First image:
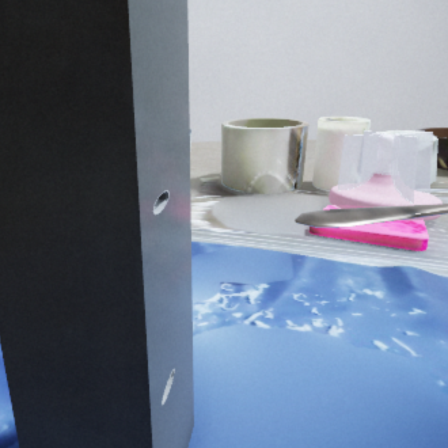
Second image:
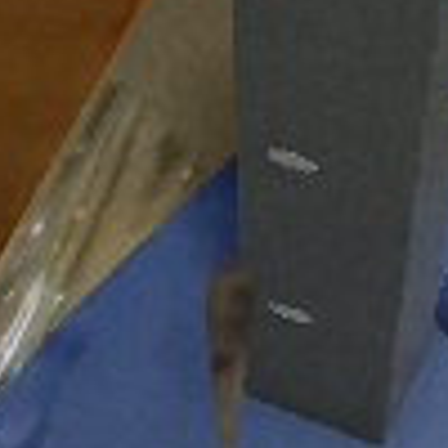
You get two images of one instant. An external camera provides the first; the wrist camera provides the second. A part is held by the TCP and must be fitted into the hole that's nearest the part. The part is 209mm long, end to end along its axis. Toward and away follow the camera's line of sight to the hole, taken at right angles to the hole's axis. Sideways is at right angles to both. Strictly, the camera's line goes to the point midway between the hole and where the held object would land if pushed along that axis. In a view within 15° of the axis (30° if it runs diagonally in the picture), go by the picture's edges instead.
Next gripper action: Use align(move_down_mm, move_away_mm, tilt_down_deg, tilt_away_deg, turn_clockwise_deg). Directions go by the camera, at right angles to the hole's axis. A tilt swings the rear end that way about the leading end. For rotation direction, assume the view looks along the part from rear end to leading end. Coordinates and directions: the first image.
align(-2.1, -0.5, 8, -25, 0)
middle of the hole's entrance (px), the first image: (161, 202)
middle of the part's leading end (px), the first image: (296, 221)
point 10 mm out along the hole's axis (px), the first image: (203, 205)
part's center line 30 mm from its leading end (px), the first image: (417, 210)
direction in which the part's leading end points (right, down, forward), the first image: [-0.98, 0.06, -0.19]
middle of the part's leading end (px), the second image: (229, 258)
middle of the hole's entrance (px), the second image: (293, 160)
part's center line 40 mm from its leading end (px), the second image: (228, 426)
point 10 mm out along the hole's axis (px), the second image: (273, 189)
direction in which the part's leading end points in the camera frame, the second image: [-0.03, -0.73, 0.68]
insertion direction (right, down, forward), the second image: [0.42, -0.65, 0.64]
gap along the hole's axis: 30 mm
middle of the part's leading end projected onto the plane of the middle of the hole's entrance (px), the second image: (291, 167)
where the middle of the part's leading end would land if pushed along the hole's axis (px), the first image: (161, 211)
